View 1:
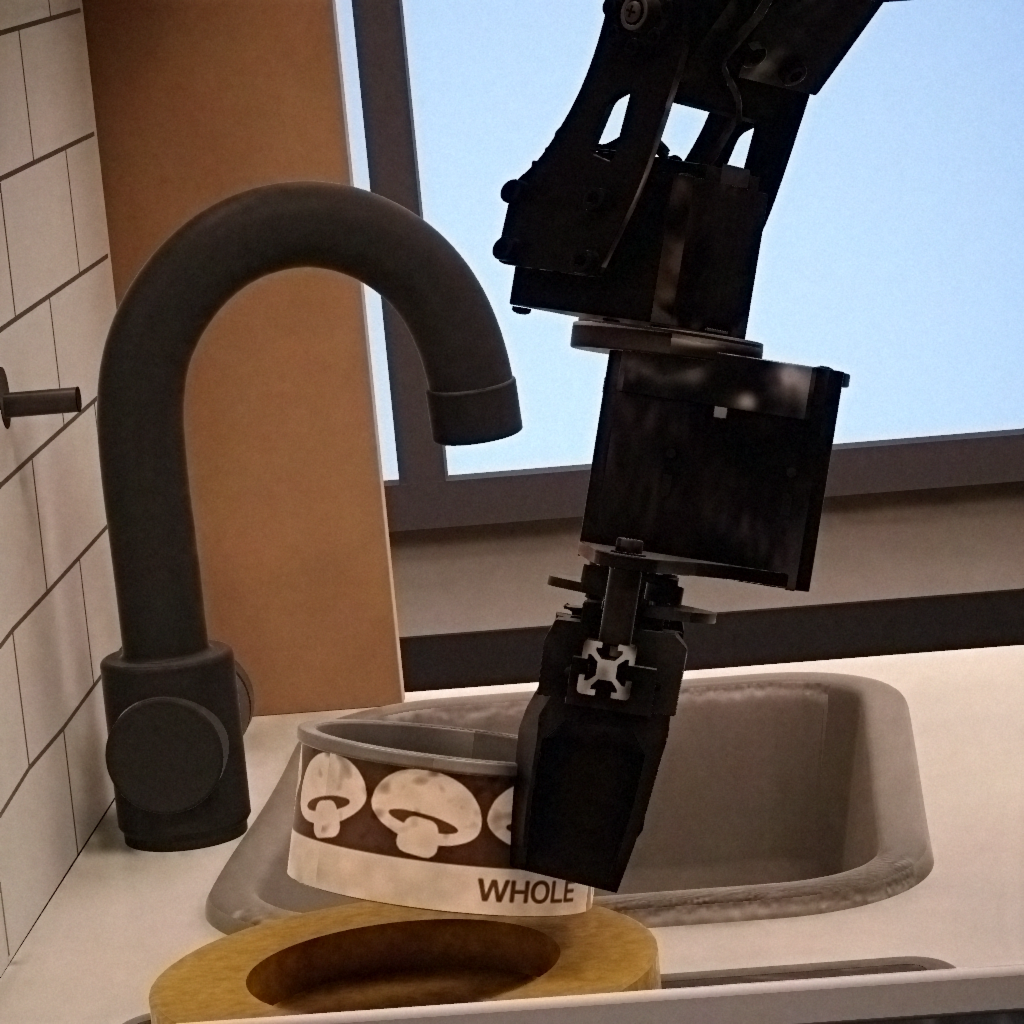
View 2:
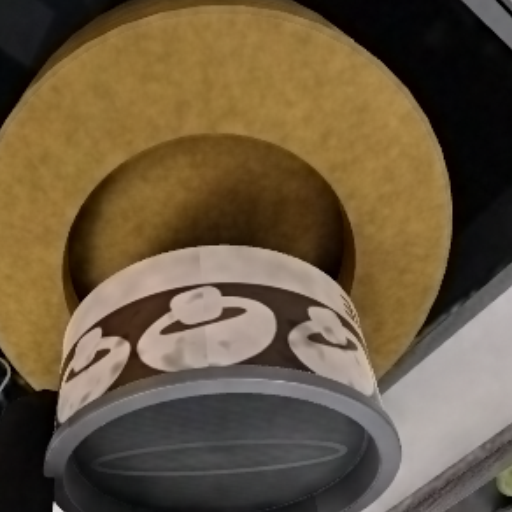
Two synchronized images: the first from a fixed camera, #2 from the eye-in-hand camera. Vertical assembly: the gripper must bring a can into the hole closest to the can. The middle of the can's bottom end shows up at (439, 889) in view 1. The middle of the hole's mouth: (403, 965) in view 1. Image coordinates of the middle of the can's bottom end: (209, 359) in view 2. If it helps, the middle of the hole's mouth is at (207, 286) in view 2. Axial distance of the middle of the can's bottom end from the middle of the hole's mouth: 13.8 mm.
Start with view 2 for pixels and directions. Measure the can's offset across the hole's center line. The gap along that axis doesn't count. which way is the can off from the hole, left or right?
left
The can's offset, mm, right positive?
-1.4 mm
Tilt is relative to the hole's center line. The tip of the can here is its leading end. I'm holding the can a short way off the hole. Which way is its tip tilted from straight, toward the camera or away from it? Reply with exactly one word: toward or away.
toward
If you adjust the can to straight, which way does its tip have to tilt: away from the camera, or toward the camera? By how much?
Away from the camera, 14.1 degrees
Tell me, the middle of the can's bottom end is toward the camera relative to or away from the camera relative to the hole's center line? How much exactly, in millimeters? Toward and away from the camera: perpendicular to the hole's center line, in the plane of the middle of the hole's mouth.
away, 10.2 mm
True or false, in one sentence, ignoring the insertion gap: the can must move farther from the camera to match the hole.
False, it must not move farther from the camera.
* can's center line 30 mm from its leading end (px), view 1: (455, 746)
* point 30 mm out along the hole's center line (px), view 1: (388, 824)
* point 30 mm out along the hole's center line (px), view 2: (217, 366)
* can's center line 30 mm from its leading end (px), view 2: (219, 481)
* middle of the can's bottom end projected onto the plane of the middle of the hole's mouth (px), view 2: (205, 325)
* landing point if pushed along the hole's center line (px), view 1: (446, 954)
